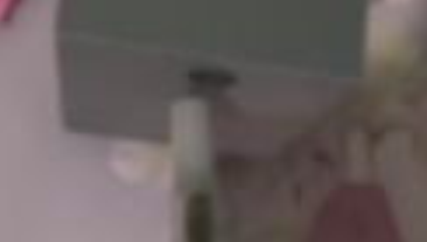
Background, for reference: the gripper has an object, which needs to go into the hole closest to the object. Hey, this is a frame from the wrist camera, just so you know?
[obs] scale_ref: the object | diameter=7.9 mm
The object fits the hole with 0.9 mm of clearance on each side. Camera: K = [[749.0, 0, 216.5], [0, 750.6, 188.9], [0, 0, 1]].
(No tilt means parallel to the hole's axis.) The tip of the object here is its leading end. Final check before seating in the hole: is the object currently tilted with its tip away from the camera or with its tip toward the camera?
It is tilted with its tip 12° away from the camera.
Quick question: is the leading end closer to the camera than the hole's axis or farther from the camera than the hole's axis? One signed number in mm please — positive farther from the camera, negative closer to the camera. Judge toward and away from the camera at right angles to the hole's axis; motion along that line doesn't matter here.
2
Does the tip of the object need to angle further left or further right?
Further right
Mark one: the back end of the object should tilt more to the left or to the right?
left
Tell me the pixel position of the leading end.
(192, 106)
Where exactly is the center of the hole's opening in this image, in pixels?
(212, 78)
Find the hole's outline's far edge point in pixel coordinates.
(211, 86)
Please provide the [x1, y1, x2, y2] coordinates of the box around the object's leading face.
[172, 96, 213, 116]
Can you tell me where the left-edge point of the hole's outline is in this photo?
(188, 75)
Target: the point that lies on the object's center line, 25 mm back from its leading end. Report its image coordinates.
(194, 227)
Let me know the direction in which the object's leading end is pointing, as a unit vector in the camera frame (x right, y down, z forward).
[-0.02, -0.93, 0.38]
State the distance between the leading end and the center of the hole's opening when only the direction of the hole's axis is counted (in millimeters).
6 mm
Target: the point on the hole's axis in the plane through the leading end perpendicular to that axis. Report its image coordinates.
(210, 105)
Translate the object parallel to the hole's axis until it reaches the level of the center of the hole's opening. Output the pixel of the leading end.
(195, 79)
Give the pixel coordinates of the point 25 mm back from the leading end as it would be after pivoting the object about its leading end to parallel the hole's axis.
(179, 233)
